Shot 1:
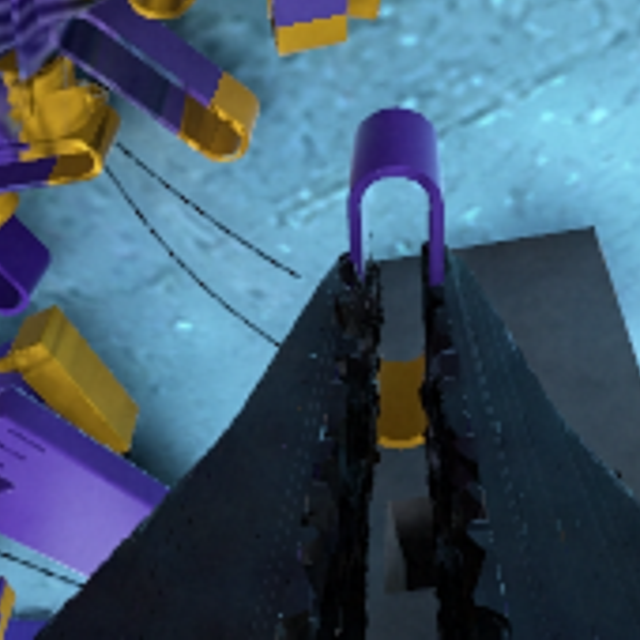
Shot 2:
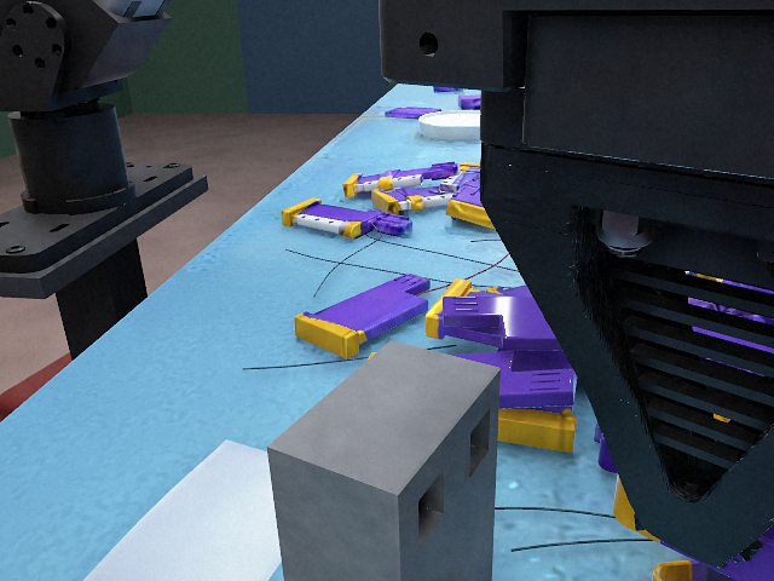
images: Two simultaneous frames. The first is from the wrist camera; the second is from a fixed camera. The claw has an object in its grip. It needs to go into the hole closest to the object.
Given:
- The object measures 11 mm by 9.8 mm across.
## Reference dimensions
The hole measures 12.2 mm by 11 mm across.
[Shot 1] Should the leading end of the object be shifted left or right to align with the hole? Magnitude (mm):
left, 2.1 mm

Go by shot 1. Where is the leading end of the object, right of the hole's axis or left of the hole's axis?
right

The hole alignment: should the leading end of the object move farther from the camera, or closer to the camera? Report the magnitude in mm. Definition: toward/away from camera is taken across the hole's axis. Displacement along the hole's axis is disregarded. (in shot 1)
farther, 3.7 mm

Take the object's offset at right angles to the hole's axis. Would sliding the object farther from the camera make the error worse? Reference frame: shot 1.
No

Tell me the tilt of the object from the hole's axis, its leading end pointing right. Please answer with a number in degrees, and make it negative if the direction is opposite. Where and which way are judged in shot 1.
-10

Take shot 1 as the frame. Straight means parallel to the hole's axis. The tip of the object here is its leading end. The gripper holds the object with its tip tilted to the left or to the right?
The tip is tilted to the left.
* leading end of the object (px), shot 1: [400, 407]
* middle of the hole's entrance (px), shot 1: [423, 540]
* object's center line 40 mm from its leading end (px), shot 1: [395, 135]
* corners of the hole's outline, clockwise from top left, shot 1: [386, 502], [458, 491], [464, 583], [384, 594]
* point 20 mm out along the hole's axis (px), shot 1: [395, 447]
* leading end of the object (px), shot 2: [617, 482]
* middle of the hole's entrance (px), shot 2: [480, 442]
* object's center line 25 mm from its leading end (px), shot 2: [752, 542]
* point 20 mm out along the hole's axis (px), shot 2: [566, 469]
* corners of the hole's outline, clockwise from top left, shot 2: [490, 407], [488, 450], [469, 478], [470, 433]
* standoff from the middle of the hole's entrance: 31.0 mm
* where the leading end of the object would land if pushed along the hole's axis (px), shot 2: [474, 438]
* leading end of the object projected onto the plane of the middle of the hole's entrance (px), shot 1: [444, 560]

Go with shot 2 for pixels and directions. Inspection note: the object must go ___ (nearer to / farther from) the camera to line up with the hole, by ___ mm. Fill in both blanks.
Farther from, 4.2 mm
